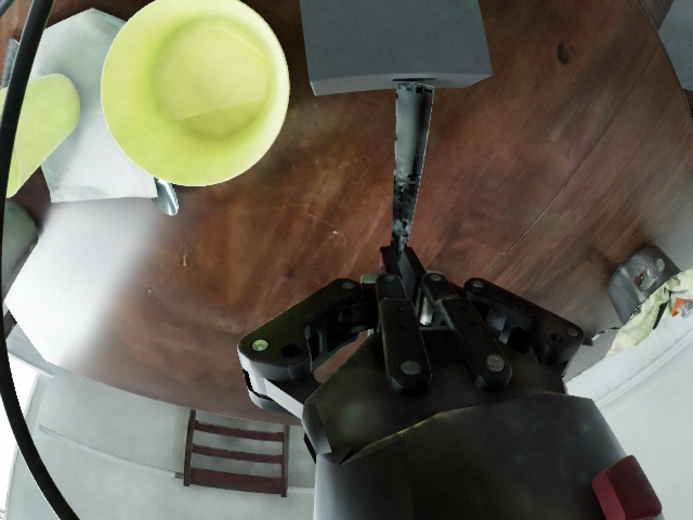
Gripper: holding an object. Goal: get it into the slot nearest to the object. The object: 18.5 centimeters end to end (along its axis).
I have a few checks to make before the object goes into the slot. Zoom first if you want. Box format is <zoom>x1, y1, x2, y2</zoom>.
<zoom>330, 40, 510, 220</zoom>
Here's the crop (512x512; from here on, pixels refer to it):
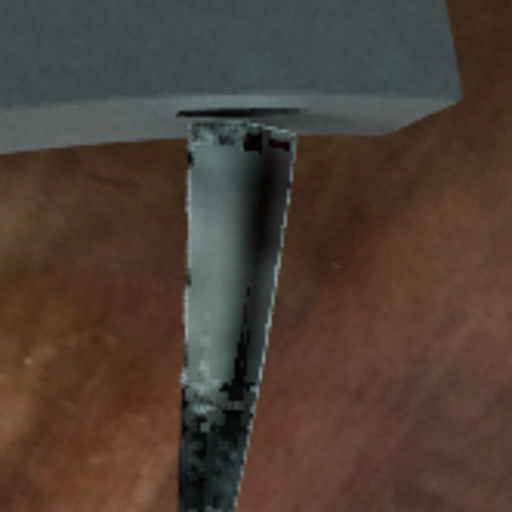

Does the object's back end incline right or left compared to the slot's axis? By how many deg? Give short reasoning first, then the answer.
Leading end at (242, 121)
50 mm back along its center line: (218, 406)
If it were straight, that would be at (273, 415)
The difference has a component of 54.9 px left
At about 5.79 px/mm, that's 54.9 / 5.79 = 9.5 mm
Its back end leans asin(9.5 / 50) = 11° that way, so its leading end points right
Answer: Left, 11°

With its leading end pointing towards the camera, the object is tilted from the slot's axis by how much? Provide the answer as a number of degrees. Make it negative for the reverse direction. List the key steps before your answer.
If it were straight, the object would be seen about 78° from end-on
It's seen about 86° from end-on
Its back end leans 86 - 78 = 8° away from the camera, so its leading end points towards the camera
Answer: 8

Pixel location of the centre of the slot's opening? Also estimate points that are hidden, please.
(241, 113)

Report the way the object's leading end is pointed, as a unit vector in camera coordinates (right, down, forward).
[0.03, -0.86, -0.50]

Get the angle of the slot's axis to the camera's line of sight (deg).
77°

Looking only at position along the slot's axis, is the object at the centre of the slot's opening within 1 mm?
Yes

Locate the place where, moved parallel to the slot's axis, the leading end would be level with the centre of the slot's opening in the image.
(241, 115)

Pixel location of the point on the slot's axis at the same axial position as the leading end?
(242, 119)
